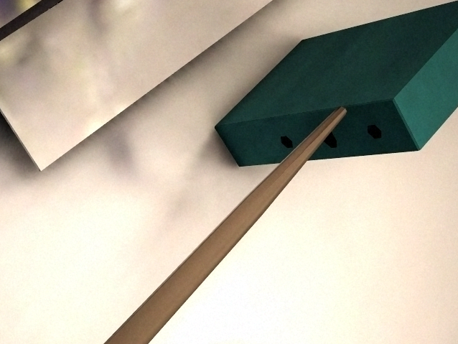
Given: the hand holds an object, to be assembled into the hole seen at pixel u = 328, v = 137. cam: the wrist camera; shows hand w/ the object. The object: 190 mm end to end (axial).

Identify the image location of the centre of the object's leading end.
(341, 110)
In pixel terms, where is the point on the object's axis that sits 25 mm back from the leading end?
(280, 177)
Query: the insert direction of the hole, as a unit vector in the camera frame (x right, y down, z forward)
[0.64, -0.69, 0.35]
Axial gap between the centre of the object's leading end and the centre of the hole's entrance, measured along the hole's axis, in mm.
8.5 mm
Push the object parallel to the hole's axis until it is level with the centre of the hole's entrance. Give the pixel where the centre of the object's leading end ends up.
(362, 89)
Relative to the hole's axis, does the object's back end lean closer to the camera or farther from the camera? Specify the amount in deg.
1.1° closer
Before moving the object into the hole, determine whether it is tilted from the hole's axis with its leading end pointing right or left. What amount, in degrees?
0.5° left
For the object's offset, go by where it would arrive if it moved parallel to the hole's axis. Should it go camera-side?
No.
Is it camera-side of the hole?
Yes.
